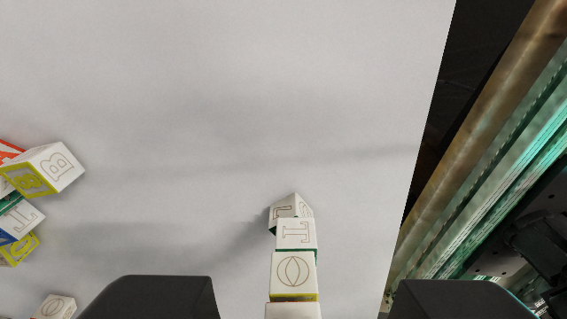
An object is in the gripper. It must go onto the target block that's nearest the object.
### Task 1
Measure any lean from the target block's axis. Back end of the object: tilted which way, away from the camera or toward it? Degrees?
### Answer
Away from the camera, 9°
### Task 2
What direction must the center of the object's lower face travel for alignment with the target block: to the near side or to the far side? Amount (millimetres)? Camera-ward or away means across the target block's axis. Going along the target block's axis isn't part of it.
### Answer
7.4 mm to the far side
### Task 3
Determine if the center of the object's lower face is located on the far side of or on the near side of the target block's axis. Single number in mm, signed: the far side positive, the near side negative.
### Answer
-7.4
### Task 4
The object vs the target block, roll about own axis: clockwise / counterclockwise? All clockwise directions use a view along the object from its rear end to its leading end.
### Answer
counterclockwise
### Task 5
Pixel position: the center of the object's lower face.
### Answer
x=294, y=309
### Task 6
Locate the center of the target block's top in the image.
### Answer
x=294, y=307
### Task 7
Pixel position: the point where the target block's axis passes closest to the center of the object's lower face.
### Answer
x=294, y=315
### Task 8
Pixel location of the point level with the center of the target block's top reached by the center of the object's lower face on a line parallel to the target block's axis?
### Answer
x=294, y=301
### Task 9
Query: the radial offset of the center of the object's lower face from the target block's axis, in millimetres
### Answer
7.4
